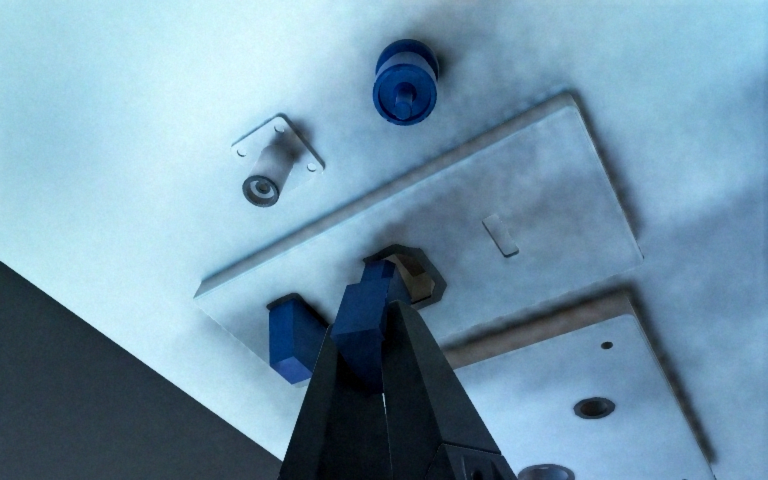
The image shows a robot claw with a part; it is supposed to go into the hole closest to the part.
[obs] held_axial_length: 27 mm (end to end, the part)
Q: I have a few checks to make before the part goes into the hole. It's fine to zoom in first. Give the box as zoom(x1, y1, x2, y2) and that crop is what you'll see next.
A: zoom(310, 200, 520, 410)
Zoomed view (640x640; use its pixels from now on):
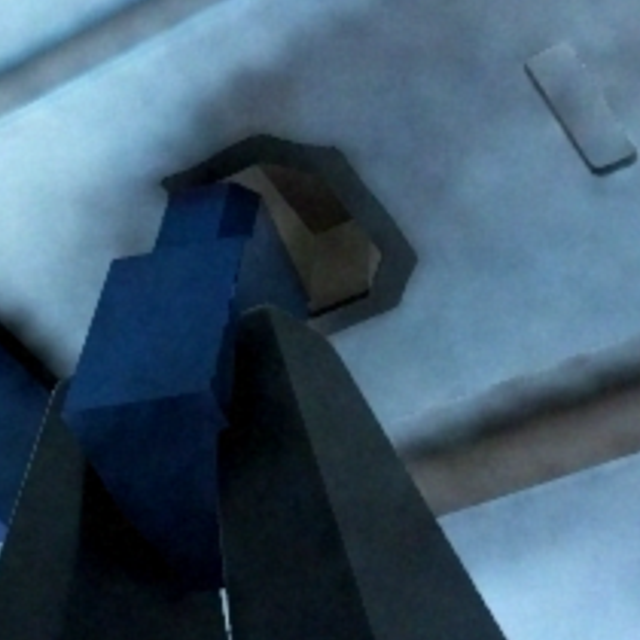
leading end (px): (245, 256)
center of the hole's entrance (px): (304, 237)
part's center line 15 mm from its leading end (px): (216, 382)
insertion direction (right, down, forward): [0.08, -0.62, 0.78]
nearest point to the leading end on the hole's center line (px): (302, 264)
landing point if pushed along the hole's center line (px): (248, 229)
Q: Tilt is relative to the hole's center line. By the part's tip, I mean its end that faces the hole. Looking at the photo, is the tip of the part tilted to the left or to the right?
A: To the right.
